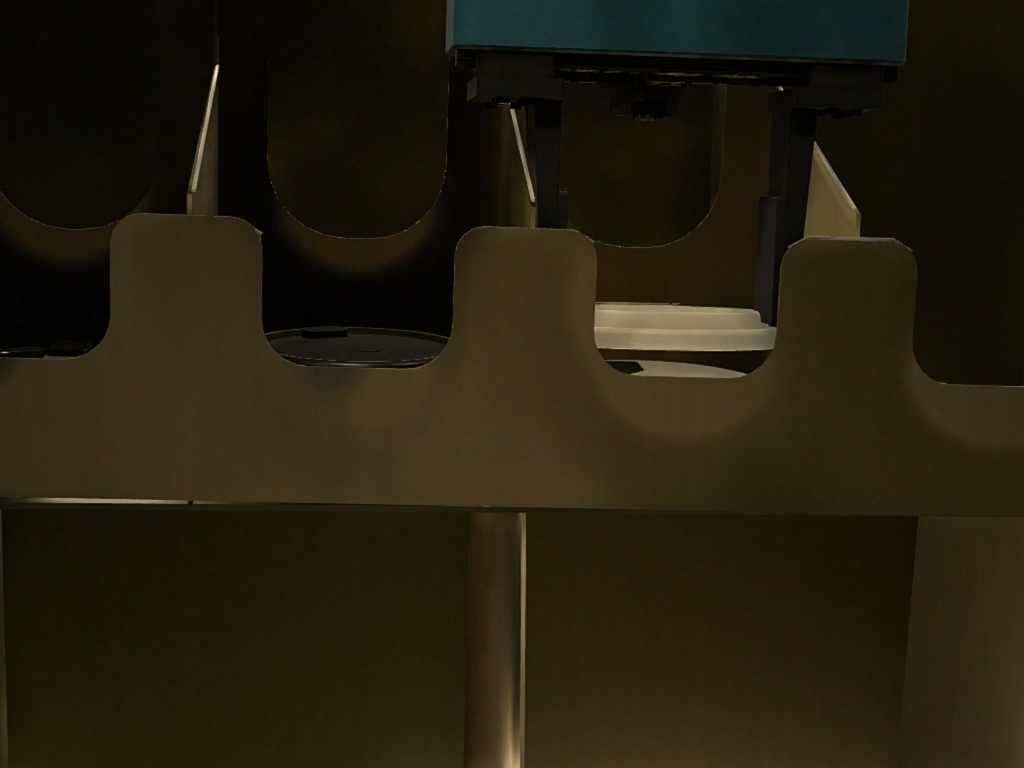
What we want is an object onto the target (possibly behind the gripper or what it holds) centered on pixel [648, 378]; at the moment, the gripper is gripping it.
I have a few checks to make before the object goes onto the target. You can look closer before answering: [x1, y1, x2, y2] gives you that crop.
[400, 160, 870, 630]
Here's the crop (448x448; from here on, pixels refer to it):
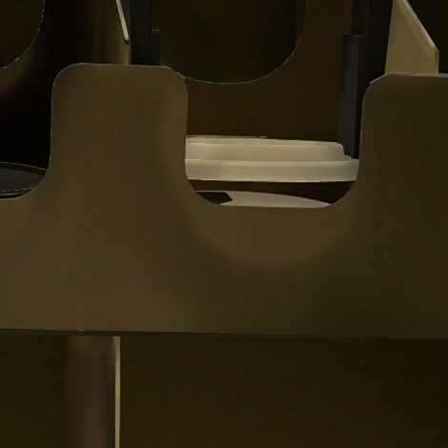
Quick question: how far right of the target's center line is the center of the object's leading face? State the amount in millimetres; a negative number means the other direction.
-0.9
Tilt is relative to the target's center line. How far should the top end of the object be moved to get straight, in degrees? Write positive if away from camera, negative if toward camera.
-6.4°
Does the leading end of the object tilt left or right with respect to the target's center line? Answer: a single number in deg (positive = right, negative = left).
1.4
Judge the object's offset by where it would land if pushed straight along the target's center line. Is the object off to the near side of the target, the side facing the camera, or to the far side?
far
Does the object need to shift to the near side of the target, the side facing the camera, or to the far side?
near
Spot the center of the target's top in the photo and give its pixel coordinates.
(236, 208)
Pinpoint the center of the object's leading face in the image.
(235, 174)
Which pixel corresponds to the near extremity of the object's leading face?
(234, 180)
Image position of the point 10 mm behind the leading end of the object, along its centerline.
(236, 146)
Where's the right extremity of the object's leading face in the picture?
(364, 178)
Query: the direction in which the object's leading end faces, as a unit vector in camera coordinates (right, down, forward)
[-0.02, 1.00, 0.07]
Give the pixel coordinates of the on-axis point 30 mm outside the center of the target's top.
(240, 124)
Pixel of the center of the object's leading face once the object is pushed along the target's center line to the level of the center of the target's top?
(233, 206)
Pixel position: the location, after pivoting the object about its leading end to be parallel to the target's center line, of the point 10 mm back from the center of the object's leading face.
(237, 146)
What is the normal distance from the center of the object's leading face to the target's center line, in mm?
3.4 mm
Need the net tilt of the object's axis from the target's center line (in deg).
6.5°
